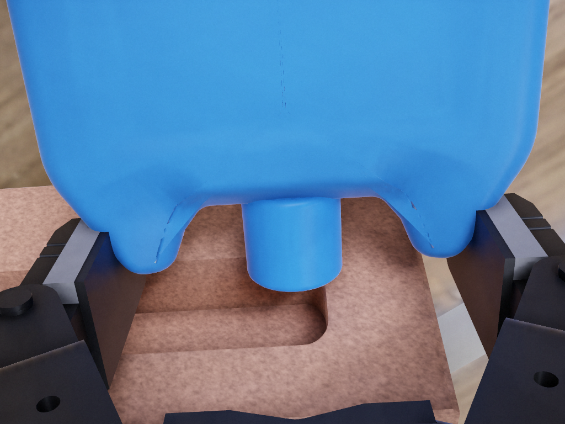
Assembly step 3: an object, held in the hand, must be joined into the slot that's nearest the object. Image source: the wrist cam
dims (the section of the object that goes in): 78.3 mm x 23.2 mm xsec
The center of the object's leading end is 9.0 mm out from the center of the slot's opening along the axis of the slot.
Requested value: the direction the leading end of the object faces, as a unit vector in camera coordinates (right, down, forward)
[0.06, 0.92, 0.40]

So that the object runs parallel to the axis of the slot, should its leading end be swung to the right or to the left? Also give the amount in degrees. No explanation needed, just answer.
5° right

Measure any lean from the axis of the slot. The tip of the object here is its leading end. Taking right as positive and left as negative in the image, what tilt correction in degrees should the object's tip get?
5°

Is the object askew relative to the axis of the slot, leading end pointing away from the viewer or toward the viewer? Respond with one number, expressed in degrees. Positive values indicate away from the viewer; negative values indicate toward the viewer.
-18

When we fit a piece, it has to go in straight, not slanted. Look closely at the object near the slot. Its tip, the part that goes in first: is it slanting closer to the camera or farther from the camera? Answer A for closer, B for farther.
A

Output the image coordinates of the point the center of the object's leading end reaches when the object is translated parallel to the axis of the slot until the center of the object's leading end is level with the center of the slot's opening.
(297, 298)

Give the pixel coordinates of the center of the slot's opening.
(140, 305)

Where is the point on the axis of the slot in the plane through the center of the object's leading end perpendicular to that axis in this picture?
(130, 277)

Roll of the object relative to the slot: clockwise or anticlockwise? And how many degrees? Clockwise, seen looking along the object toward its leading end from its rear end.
0°

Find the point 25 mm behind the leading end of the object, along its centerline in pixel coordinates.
(288, 153)

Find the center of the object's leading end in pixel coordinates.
(294, 269)
